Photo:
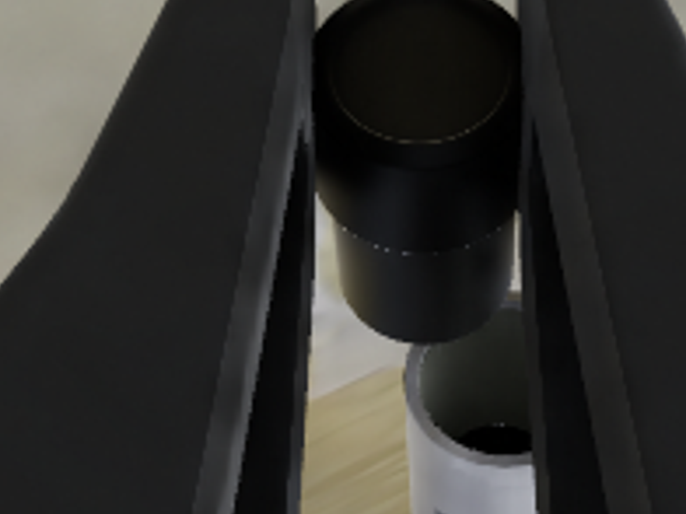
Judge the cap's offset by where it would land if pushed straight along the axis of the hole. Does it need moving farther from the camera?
No.
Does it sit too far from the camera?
Yes.
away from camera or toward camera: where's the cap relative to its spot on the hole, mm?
away from camera, 3.4 mm
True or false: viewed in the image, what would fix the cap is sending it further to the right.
True
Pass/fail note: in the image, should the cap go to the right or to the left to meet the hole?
To the right
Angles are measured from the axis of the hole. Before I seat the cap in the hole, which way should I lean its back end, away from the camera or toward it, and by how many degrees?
Away from the camera, by 2 degrees.
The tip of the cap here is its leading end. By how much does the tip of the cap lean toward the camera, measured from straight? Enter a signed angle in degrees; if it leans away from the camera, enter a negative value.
-2°
